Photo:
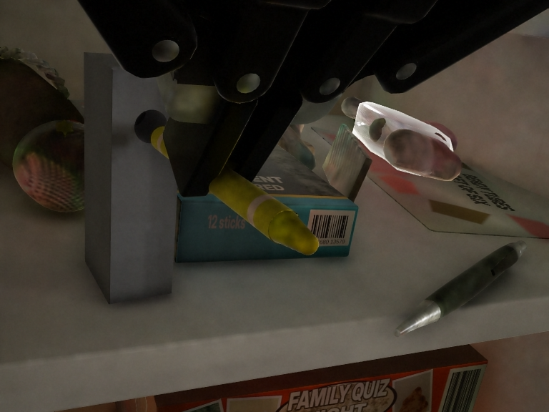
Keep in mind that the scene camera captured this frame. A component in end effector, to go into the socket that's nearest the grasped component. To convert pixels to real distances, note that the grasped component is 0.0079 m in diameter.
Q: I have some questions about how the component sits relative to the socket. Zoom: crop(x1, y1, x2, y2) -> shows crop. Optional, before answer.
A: crop(90, 70, 190, 170)
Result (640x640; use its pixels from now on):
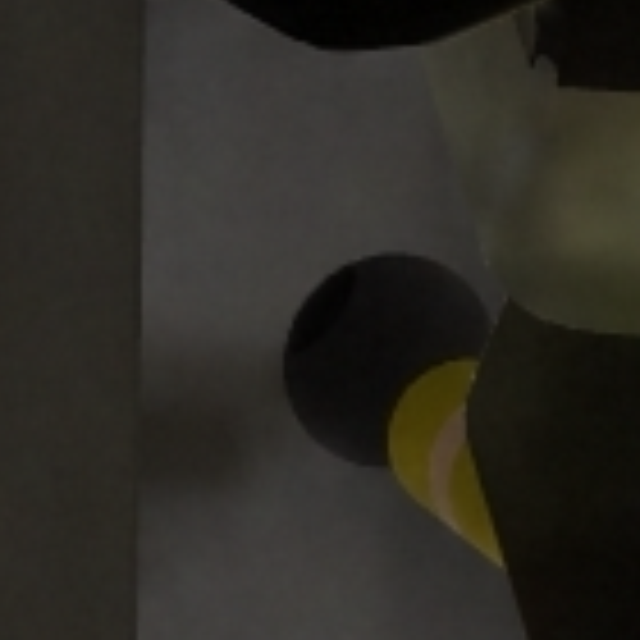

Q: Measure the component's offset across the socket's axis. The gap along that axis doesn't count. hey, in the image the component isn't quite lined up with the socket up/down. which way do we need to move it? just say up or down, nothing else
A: up

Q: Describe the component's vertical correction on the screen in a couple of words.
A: Move it up
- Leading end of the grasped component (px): (452, 427)
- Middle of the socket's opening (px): (391, 361)
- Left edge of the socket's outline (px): (283, 377)
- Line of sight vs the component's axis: 24.6 degrees
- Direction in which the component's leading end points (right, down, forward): [-0.51, -0.35, 0.79]
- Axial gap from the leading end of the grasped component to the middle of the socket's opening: 7 mm
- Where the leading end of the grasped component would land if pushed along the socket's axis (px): (405, 392)
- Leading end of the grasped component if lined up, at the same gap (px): (437, 395)
